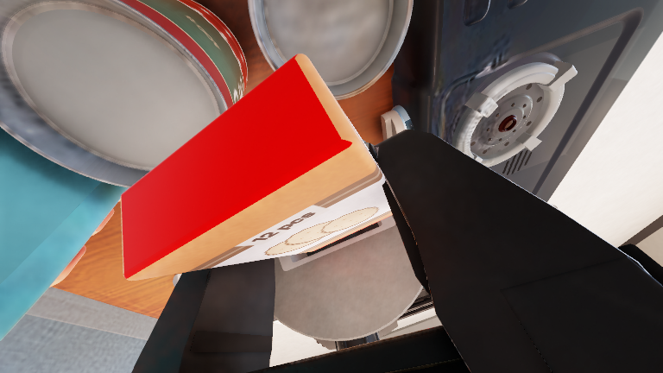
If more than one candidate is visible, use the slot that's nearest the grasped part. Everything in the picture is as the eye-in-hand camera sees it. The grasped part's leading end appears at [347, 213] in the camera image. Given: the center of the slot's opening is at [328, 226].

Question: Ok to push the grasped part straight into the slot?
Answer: No. Swing the grasped part's back end 13° right and 3° up in the image, pivoting on its leading end. Shift the grasped part 10.6 mm left and 5.1 mm down in the image. Then guide it straight in.

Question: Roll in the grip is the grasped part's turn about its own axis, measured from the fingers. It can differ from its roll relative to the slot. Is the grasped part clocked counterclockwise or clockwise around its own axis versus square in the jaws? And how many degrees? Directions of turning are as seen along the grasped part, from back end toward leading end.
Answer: 2° counterclockwise
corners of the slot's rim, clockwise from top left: [279, 227], [365, 189], [382, 225], [290, 264]
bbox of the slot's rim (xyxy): [279, 189, 382, 264]
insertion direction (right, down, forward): [0.19, 0.27, 0.94]
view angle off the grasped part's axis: 20°

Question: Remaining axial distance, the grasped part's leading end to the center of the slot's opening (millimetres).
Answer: Can't tell exactly from nearly end-on: about 0 to 10 mm. A look from the side would help.
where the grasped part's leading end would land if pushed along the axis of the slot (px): [349, 215]
